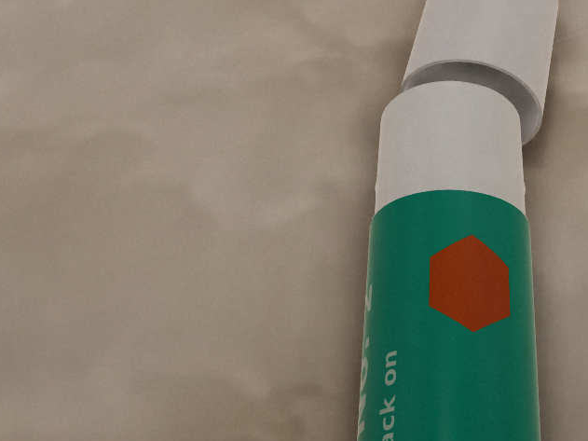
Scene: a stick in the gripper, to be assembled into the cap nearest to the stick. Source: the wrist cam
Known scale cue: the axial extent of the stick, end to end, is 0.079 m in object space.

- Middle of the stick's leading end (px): [450, 122]
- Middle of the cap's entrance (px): [469, 109]
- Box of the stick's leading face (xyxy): [380, 79, 519, 160]
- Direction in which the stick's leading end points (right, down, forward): [0.02, -0.80, 0.60]
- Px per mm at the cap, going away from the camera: 4.8
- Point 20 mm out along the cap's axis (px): [442, 233]
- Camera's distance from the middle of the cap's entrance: 13.2 cm
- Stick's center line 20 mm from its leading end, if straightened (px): [419, 254]
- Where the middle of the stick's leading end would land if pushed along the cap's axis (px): [457, 92]
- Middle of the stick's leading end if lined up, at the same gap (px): [463, 139]
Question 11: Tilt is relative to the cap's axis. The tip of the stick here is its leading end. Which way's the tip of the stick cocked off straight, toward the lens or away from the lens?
Toward
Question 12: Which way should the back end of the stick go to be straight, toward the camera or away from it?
Toward the camera, by 2°.
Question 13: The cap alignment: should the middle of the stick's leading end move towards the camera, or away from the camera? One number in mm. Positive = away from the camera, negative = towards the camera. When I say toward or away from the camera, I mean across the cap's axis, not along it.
+2.9
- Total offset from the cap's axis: 3.6 mm
